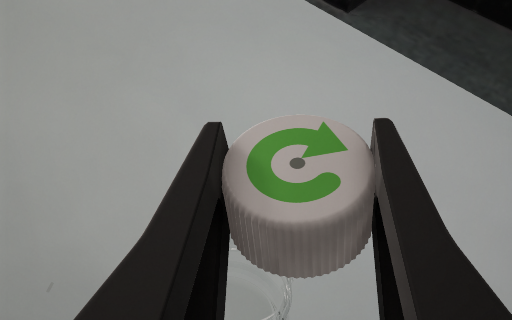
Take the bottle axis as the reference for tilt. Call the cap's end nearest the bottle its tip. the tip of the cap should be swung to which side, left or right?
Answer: left

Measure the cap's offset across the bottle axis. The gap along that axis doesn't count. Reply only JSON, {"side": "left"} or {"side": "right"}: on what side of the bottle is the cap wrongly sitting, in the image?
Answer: {"side": "right"}

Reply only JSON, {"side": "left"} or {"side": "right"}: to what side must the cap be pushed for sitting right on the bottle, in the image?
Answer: {"side": "left"}

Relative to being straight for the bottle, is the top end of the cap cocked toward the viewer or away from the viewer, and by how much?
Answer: Toward the viewer, 4°

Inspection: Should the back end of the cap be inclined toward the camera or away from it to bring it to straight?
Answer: The back end should be inclined 4° away from the camera.
